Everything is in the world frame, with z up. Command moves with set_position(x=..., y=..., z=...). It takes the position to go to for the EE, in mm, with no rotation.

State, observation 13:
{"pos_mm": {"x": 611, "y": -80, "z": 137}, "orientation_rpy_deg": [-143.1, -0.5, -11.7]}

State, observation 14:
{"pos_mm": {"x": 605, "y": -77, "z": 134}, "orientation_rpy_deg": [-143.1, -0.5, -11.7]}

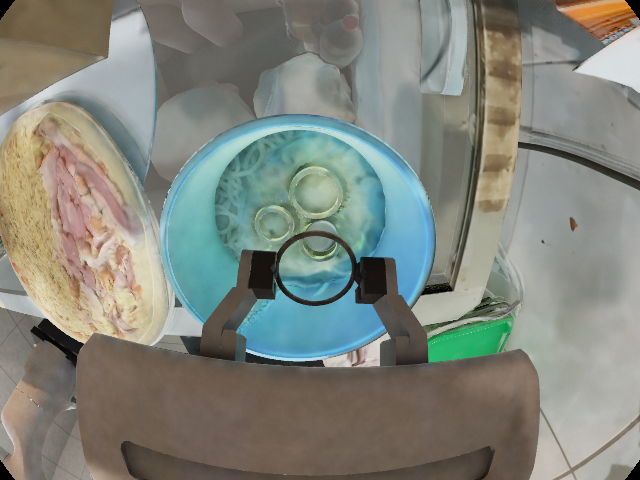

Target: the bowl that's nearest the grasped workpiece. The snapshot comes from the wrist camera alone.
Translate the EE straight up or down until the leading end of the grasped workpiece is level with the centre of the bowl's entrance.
set_position(x=605, y=-77, z=113)

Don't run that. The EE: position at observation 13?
{"x": 611, "y": -80, "z": 137}
